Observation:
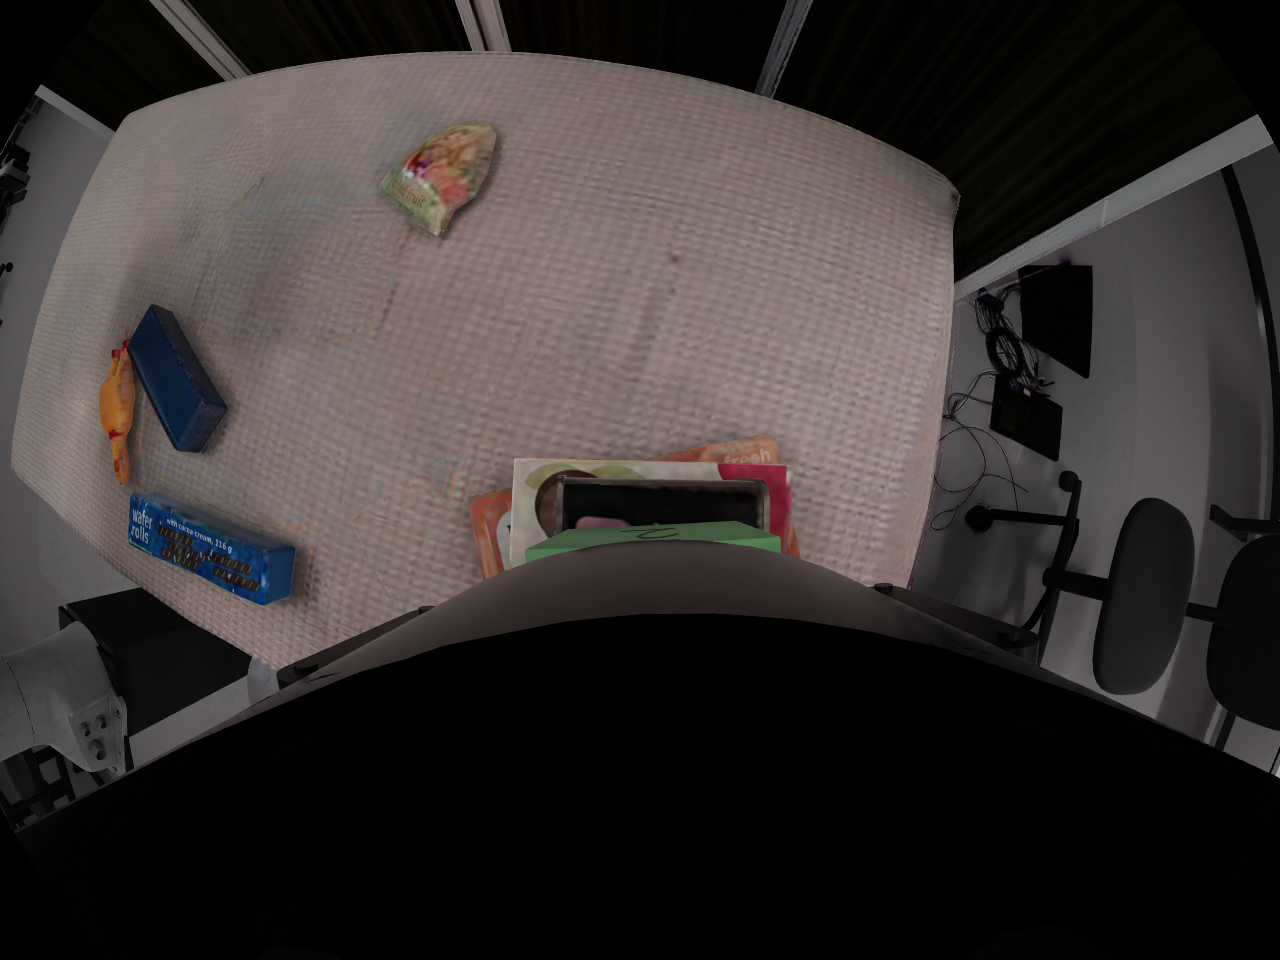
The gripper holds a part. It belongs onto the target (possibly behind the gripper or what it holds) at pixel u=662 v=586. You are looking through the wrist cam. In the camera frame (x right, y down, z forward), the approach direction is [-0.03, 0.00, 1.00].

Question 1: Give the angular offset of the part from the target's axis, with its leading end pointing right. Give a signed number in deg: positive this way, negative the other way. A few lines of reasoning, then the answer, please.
Leading end at [656, 608]
10 mm back along its center line: [656, 614]
If it were straight, that would be at [657, 615]
The difference has a component of 1.4 px left
At about 2.56 px/mm, that's 1.4 / 2.56 = 0.5 mm
Its tail end leans asin(0.5 / 10) = 3° that way, so its leading end points right
Final answer: 3

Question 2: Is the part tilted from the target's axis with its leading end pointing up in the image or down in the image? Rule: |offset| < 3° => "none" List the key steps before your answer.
Leading end at [656, 608]
10 mm back along its center line: [656, 614]
If it were straight, that would be at [657, 615]
The difference has a component of 0.5 px up in the image
At about 2.44 px/mm, that's 0.5 / 2.44 = 0.2 mm
Its tail end leans asin(0.2 / 10) = 1° that way, so its leading end points down in the image
Final answer: none

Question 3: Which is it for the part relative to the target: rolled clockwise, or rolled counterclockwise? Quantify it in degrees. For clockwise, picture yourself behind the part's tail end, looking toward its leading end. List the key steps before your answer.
Across its leading end, its midline runs from [572, 611] to [739, 603]
Matched to the target, that would run from [572, 606] to [739, 608]
So it's rolled about 4° counterclockwise
Final answer: Counterclockwise, 4°

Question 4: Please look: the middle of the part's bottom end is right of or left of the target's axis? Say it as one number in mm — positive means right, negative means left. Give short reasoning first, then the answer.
Leading end at [656, 608], target at [662, 586]
Gap along the axis ≈ 3.0 mm
Pushed straight on, it lands at [655, 607]
Its miss has a component of 6.6 px left
Scale that way ≈ 2.41 px/mm
Offset = 6.6 / 2.41 = 2.7 mm
Final answer: -2.7

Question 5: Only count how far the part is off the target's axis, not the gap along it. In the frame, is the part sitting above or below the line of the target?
Below

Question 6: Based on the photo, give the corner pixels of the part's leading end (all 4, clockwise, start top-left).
[567, 528], [737, 520], [740, 680], [578, 688]

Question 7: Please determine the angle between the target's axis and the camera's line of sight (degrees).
13°

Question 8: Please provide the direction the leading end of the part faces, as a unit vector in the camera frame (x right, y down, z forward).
[0.02, 0.02, 1.00]
